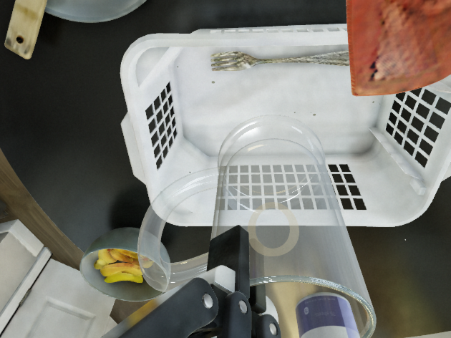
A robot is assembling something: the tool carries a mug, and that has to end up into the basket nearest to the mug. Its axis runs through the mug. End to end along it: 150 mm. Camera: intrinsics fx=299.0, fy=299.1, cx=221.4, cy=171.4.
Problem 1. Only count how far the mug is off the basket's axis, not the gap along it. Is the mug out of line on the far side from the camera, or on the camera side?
On the far side from the camera, 4.8 mm.

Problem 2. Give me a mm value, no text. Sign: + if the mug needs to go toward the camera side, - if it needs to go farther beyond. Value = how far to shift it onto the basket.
4.8

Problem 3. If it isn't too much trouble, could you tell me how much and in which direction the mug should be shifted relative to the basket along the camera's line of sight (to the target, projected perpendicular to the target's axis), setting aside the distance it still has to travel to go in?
4.8 mm toward the camera

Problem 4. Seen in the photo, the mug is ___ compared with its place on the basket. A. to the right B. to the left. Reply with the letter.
B

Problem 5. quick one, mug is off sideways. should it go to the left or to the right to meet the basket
to the right

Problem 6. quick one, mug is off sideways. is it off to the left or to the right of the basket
to the left
